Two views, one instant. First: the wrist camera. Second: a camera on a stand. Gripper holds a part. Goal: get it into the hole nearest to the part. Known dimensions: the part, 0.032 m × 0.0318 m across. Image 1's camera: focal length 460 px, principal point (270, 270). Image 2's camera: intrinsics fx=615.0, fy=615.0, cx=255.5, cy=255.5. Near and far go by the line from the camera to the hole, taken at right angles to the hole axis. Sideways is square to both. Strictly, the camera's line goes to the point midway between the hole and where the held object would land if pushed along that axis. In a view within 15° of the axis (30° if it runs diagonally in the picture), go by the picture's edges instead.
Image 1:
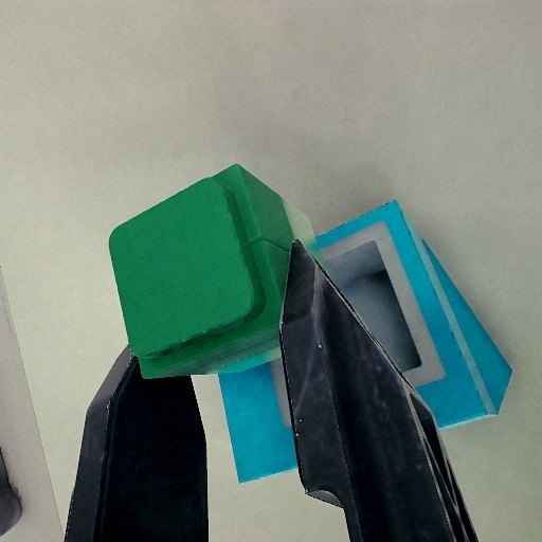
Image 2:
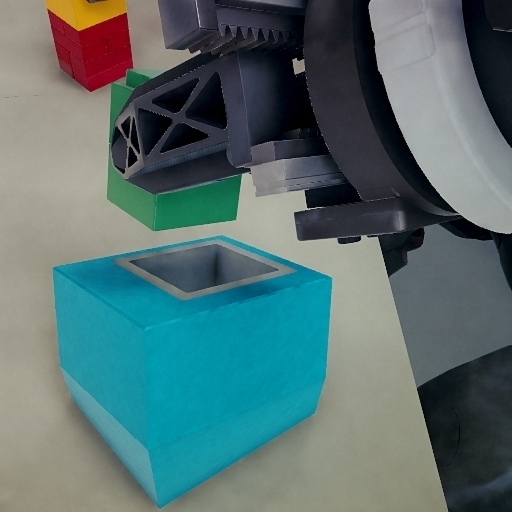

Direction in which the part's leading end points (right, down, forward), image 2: [-0.13, 0.91, 0.38]
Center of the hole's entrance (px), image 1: (334, 323)
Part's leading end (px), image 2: (171, 209)
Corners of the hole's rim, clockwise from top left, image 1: (263, 289), (374, 239), (423, 365), (294, 408)
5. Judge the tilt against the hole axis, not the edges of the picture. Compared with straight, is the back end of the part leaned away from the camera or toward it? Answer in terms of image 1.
Toward the camera
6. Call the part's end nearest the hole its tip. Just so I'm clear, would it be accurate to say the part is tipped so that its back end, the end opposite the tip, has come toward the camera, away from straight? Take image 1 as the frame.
Yes
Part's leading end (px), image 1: (273, 294)
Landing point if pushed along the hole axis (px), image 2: (171, 263)
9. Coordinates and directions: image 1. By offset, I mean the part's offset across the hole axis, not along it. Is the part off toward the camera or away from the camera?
away from the camera
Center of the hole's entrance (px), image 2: (203, 265)
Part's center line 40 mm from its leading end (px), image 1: (183, 270)
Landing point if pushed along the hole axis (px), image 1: (303, 309)
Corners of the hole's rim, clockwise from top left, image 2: (127, 261), (216, 243), (280, 269), (187, 293)
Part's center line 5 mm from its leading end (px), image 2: (172, 195)
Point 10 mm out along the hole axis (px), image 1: (321, 316)
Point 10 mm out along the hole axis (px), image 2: (203, 237)
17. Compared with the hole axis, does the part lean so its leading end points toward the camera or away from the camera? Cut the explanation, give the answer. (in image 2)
Away
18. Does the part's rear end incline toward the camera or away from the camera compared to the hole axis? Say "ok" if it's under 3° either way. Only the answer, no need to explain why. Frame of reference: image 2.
Toward
